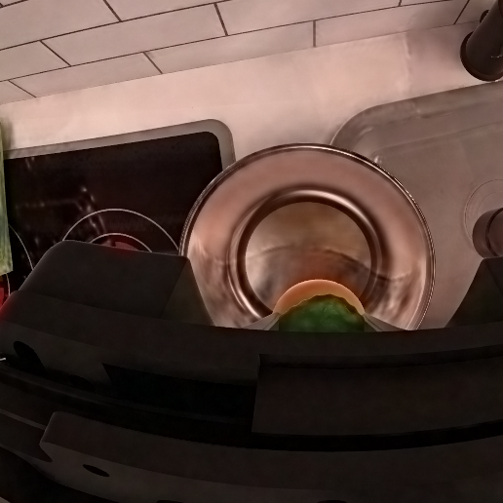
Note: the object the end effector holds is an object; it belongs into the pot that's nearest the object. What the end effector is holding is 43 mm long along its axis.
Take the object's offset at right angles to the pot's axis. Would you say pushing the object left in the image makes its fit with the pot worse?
No

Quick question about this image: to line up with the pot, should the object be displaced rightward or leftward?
It should be displaced leftward.

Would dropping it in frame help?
No

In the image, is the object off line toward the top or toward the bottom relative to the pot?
Toward the bottom
